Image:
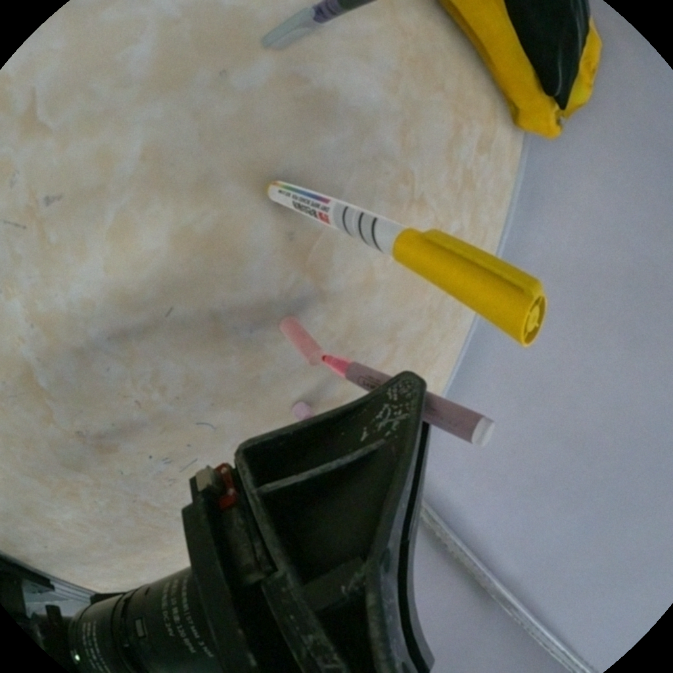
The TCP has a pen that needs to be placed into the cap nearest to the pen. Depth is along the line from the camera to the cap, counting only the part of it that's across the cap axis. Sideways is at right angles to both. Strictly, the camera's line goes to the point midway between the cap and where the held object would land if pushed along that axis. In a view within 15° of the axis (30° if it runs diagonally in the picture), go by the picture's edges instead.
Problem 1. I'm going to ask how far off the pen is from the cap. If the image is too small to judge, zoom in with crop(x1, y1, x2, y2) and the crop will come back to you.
crop(280, 330, 380, 430)
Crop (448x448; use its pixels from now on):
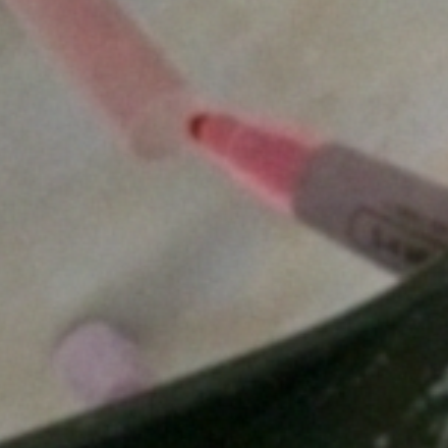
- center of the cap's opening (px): (167, 128)
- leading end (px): (190, 120)
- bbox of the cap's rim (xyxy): [131, 95, 202, 161]
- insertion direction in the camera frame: [-0.53, -0.54, 0.65]
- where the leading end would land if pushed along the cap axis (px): (184, 114)

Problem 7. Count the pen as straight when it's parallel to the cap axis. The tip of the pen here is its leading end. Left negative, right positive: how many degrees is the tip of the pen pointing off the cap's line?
-15.0°

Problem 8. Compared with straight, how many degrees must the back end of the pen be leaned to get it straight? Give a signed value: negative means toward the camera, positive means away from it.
+11.1°
